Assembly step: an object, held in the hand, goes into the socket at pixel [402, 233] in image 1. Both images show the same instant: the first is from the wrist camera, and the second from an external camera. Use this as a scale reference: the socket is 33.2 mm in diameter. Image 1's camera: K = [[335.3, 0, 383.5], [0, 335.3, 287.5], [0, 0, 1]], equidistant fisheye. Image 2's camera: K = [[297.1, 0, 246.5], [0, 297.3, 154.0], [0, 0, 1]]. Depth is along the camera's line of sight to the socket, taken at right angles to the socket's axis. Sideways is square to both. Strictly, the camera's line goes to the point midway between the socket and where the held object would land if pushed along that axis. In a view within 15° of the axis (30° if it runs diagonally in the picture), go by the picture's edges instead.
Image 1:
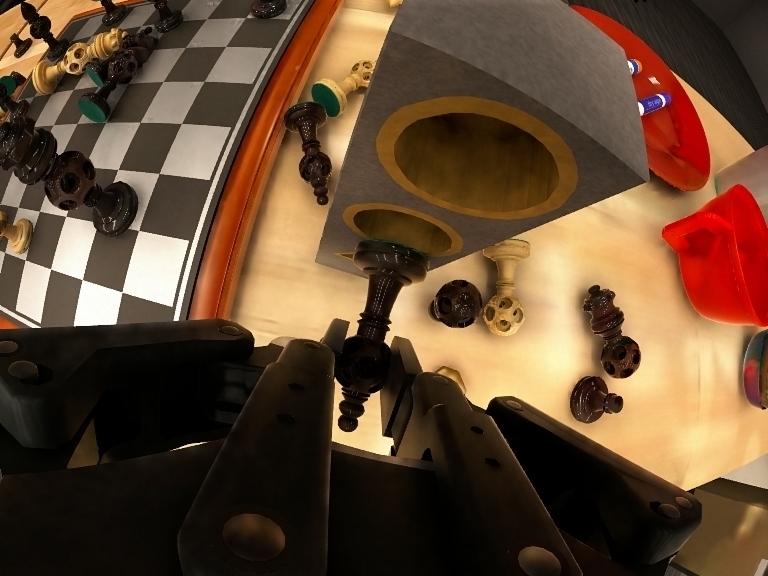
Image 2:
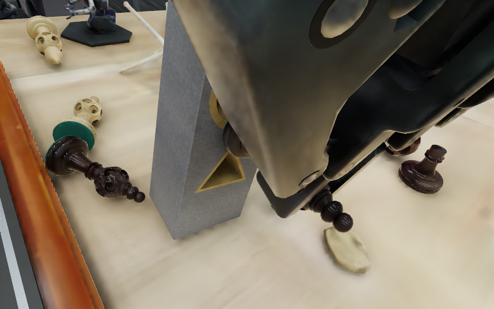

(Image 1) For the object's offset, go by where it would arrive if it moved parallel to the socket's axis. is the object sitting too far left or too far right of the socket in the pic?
too far left
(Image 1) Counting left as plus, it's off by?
0.9 mm
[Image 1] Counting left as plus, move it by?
-0.9 mm
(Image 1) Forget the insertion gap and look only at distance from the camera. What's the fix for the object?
Move it toward the camera.
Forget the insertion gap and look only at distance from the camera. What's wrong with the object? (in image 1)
Too far from the camera.
